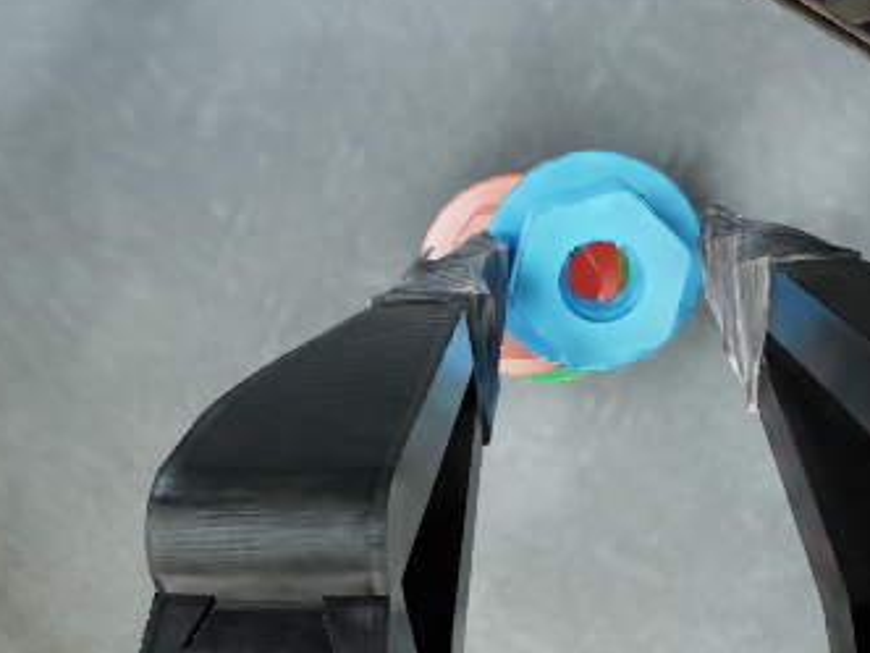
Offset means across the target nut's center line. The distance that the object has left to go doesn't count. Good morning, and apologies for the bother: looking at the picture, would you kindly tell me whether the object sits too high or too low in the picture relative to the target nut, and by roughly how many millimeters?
Too high, by 4.9 mm
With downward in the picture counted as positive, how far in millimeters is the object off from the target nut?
-4.9 mm
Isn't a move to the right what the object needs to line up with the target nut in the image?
No
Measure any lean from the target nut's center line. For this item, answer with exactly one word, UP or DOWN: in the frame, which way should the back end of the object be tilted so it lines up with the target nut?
UP
